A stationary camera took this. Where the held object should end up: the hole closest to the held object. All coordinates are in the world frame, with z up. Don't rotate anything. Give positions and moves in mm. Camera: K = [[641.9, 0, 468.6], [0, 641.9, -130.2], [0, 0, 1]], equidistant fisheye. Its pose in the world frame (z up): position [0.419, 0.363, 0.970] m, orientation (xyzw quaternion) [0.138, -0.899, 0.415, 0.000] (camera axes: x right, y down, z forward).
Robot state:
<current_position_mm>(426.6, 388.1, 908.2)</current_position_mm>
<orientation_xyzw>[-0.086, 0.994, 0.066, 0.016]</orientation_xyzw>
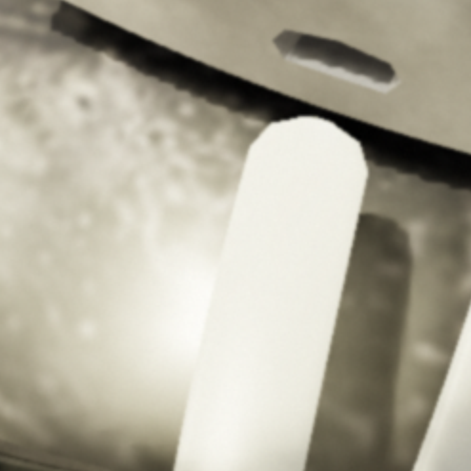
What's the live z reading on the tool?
908.2 mm

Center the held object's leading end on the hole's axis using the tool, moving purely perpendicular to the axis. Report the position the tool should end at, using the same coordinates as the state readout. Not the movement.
(428.3, 388.0, 908.6)
